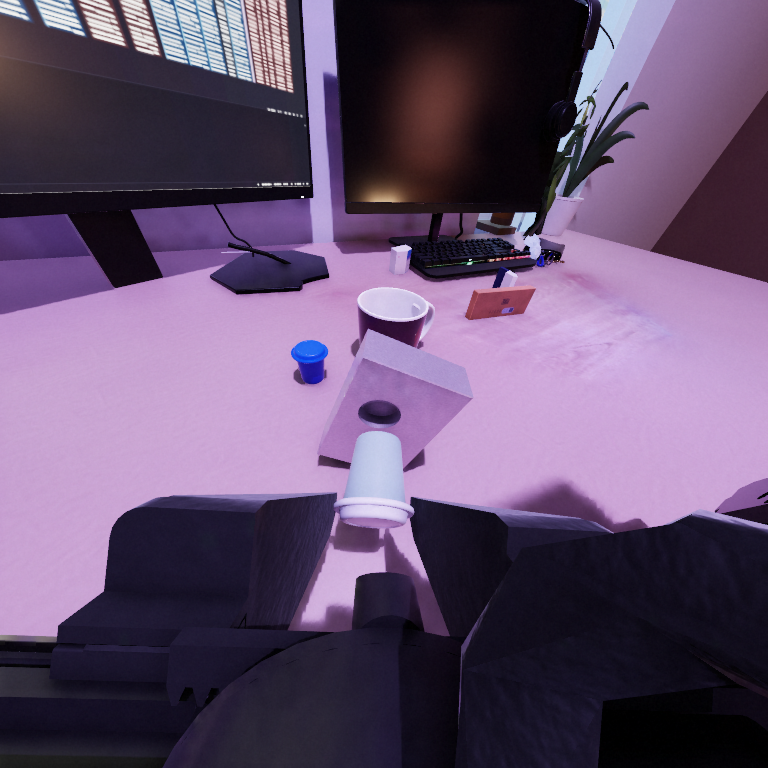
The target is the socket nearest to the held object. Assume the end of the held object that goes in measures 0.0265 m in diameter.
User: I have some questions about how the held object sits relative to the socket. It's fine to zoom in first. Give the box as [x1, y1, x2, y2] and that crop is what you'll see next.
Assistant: [310, 380, 500, 570]
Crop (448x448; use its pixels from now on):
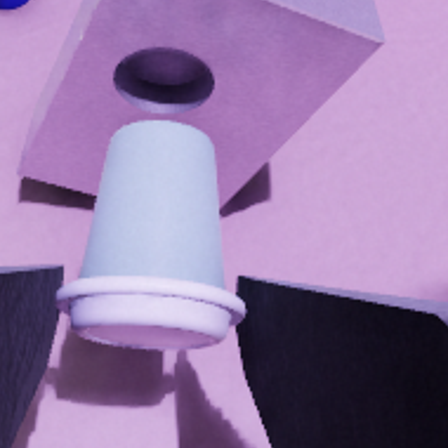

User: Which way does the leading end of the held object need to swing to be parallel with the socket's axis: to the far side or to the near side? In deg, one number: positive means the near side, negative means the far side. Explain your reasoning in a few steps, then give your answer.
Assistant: If it were straight, the held object would be seen about 55° from end-on
It's seen about 65° from end-on
Its tail end leans 65 - 55 = 10° to the far side, so its leading end points to the near side
Answer: -10

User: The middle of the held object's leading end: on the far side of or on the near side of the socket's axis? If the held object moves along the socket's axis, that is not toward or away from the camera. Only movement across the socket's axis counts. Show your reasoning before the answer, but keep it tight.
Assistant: Leading end at (162, 141), socket at (163, 82)
Gap along the axis ≈ 22.2 mm
Pushed straight in, it lands at (167, 71)
Its miss has a component of 11.0 px to the near side
Scale that way ≈ 2.46 px/mm
Offset = 11.0 / 2.46 = 4.5 mm
Answer: Near side

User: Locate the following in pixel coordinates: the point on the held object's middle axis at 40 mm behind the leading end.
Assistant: (148, 328)

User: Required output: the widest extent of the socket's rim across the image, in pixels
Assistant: 101 px

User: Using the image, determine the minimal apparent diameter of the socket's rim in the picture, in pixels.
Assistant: 66 px

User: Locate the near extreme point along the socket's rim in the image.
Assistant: (166, 47)

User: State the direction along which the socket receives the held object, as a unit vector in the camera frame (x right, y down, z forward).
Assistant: [0.05, -0.67, 0.74]

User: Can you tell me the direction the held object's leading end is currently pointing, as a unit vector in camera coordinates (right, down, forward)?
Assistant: [0.05, -0.79, 0.61]

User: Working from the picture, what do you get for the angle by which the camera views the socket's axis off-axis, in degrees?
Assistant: 50 deg

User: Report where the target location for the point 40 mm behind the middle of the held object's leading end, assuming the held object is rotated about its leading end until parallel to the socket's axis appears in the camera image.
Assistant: (148, 318)
